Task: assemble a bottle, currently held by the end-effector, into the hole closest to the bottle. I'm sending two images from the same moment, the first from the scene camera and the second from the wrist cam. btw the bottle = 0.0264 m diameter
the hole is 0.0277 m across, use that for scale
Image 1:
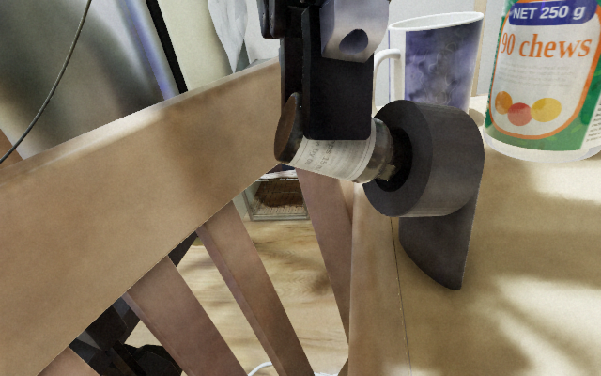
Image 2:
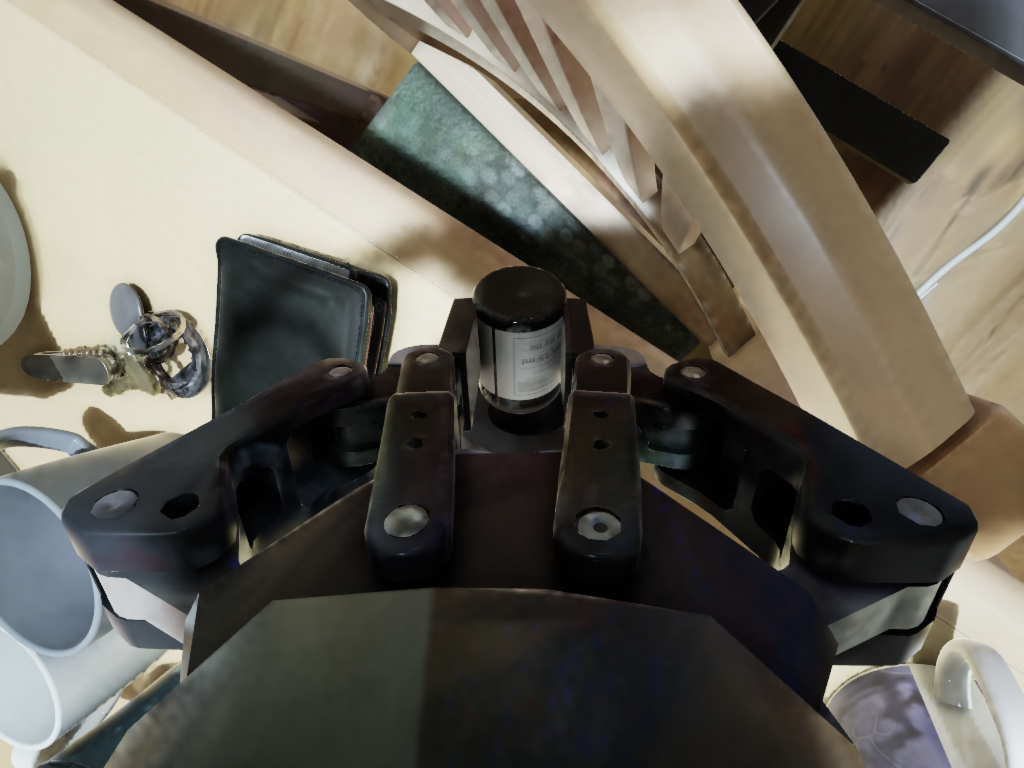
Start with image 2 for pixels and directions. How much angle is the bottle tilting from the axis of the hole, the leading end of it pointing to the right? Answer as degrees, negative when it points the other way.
-2

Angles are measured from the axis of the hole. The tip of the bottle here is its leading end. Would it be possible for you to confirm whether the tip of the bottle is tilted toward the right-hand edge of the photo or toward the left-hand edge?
It is tilted toward the left-hand edge.

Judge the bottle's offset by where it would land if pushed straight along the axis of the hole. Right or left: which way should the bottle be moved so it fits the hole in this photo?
right

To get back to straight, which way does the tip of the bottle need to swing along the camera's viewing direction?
Toward the camera

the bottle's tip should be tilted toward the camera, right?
yes
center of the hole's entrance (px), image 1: [389, 159]
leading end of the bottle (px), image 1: [389, 158]
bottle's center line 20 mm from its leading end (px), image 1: [347, 145]
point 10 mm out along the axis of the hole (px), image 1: [369, 158]
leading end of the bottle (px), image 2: [519, 404]
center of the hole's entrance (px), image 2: [529, 409]
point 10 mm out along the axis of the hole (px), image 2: [528, 383]
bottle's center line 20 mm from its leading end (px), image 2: [519, 359]
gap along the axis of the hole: 2 mm
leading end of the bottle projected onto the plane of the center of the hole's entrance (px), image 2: [520, 409]
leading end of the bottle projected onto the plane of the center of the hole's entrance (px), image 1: [394, 159]
